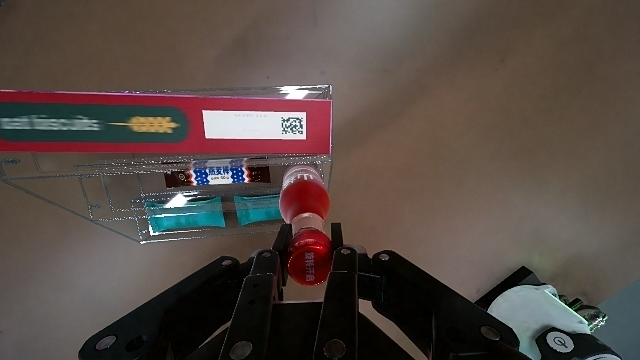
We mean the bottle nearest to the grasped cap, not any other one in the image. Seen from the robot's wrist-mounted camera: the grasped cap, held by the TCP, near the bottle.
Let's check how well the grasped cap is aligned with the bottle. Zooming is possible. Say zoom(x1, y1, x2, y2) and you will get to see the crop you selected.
zoom(270, 190, 370, 290)
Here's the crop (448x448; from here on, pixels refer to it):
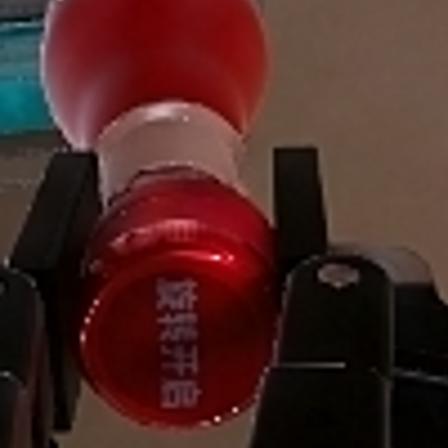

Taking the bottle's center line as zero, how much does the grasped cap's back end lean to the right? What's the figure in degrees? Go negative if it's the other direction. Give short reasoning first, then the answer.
Leading end at [184, 266]
10 mm back along its center line: [181, 303]
If it were straight, that would be at [188, 306]
The difference has a component of 6.9 px to the left
At about 7.53 px/mm, that's 6.9 / 7.53 = 0.9 mm
Its back end leans asin(0.9 / 10) = 5° that way, so its leading end points to the right
=> -5

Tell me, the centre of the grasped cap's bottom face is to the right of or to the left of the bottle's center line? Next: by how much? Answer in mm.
0.9 mm right

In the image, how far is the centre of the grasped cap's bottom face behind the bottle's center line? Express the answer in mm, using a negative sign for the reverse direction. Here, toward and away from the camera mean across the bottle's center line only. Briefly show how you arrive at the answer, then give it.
Leading end at [184, 266], bottle at [174, 229]
Gap along the axis ≈ 17.8 mm
Pushed straight on, it lands at [177, 205]
Its miss has a component of 23.0 px toward the viewer
Scale that way ≈ 5.66 px/mm
Offset = 23.0 / 5.66 = 4.1 mm
=> -4.1

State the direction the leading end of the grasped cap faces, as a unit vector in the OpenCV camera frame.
[0.00, -0.21, 0.98]

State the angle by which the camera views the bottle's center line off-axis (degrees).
29

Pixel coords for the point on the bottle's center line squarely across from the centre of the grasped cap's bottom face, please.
[180, 291]

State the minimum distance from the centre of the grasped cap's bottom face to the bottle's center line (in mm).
4.1
